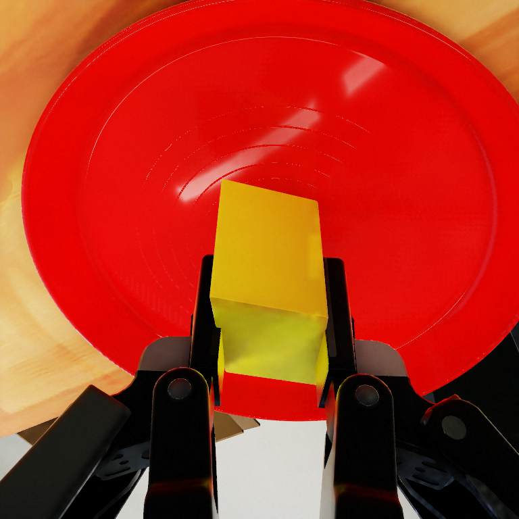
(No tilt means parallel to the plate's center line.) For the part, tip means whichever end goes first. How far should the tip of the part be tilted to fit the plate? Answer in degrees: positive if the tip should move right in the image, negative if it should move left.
+5°
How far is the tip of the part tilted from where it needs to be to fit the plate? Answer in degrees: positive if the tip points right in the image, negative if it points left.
-5°
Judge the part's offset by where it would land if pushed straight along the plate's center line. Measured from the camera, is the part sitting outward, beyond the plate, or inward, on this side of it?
Inward
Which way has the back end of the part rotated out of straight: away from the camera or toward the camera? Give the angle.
Away from the camera, 12°
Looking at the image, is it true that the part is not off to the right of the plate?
Yes
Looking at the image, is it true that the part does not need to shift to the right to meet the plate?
No
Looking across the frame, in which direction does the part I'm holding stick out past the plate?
To the left.
